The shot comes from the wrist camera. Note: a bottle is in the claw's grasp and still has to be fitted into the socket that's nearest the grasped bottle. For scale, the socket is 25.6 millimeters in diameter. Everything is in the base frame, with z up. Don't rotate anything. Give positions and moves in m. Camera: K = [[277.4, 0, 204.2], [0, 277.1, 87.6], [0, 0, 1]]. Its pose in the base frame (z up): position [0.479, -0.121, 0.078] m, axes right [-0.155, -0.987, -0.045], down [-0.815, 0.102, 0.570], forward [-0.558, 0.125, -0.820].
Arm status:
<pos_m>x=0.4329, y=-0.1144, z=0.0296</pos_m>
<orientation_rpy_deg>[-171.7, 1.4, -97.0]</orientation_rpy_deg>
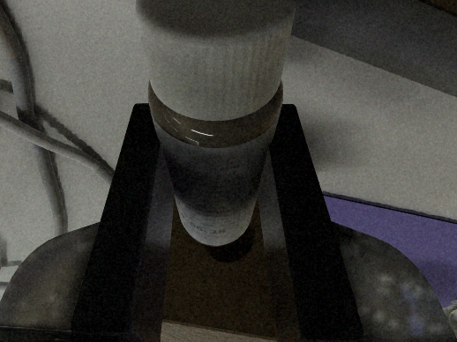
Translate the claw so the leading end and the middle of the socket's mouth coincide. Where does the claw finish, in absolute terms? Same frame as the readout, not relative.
x=0.3846, y=-0.1138, z=0.0127
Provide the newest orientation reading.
[-171.7, 1.4, -97.0]
